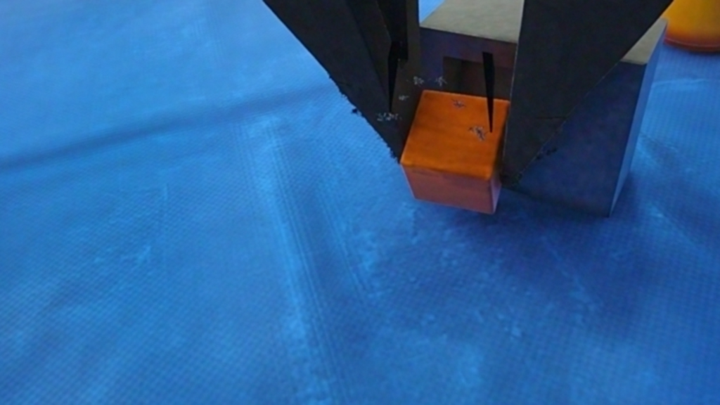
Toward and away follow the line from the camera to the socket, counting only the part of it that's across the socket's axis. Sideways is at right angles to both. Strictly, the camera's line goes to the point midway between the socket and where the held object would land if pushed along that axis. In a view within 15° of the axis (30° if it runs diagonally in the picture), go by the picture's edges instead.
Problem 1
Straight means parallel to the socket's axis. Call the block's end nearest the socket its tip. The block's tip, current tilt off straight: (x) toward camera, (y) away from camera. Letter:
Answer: x
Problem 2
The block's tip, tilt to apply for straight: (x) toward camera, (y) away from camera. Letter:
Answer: y
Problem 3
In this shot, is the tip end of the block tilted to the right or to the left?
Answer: It's tilted to the left.
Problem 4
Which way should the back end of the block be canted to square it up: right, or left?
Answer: It should be canted left.
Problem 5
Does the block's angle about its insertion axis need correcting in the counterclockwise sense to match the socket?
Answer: Yes.
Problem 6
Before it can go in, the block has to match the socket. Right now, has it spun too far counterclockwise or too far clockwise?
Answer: clockwise
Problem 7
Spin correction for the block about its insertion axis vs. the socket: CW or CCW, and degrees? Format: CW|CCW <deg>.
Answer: CCW 3
